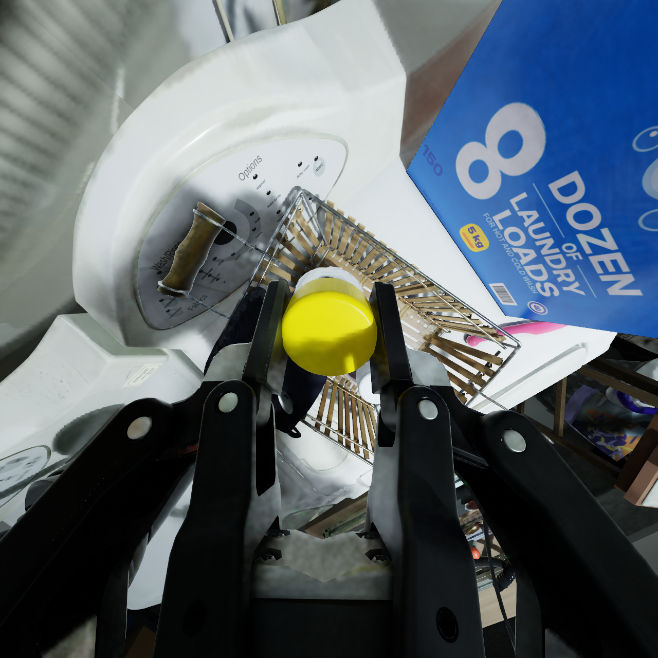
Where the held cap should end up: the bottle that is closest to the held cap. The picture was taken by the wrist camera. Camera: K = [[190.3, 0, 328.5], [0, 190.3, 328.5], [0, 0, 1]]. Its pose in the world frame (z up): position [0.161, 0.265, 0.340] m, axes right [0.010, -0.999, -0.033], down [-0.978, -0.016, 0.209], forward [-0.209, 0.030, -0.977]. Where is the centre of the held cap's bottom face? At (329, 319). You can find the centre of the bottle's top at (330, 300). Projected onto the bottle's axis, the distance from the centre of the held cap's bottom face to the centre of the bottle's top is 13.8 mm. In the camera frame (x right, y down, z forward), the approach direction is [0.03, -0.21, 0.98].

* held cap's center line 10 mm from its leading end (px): (329, 331)
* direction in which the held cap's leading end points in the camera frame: [0.03, -0.51, 0.86]
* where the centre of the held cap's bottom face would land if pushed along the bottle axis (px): (330, 315)
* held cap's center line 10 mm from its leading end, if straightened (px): (329, 323)
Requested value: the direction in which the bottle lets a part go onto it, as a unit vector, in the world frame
[0.00, 0.00, -1.00]
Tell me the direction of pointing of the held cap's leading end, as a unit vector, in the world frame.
[0.31, 0.01, -0.95]
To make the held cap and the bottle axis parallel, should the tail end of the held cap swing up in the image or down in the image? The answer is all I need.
up
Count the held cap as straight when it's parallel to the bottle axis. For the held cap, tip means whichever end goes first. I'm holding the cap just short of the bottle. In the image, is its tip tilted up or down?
Up
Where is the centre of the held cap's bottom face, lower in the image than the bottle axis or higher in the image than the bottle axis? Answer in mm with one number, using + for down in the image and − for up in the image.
7.0
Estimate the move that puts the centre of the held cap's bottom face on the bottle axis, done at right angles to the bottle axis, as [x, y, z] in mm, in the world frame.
[7.0, -0.1, 0.0]
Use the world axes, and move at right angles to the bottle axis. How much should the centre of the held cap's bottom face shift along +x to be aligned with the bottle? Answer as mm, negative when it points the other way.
7.0
